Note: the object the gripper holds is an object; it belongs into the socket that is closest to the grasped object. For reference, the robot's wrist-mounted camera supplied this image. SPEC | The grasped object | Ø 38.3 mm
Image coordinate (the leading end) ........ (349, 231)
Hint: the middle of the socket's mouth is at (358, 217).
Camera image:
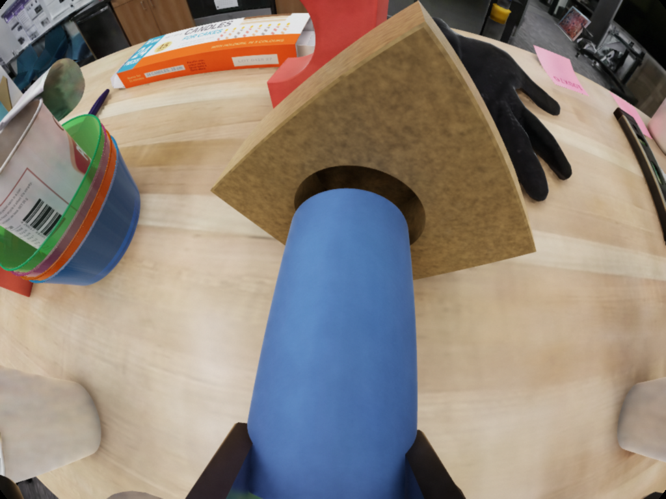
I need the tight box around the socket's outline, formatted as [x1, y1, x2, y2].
[294, 165, 425, 254]
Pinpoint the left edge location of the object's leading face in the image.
(291, 223)
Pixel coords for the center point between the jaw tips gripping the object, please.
(327, 464)
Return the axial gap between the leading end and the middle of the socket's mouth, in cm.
0.38
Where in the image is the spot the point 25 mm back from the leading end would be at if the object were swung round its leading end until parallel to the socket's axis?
(332, 301)
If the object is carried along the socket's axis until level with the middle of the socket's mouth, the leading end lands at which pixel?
(351, 223)
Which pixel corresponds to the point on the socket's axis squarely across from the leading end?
(356, 226)
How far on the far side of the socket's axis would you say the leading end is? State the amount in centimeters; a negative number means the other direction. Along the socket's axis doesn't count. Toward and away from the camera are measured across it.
+0.36
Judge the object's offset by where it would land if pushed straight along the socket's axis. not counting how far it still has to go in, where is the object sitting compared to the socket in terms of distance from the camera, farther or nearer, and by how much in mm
farther, 3.6 mm
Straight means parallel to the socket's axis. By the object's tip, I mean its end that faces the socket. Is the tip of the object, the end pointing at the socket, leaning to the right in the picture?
No
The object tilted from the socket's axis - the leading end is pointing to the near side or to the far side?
Far side
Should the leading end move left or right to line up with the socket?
Right
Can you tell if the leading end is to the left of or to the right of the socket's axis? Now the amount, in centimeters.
0.18 cm left
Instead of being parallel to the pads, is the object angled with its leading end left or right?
Right
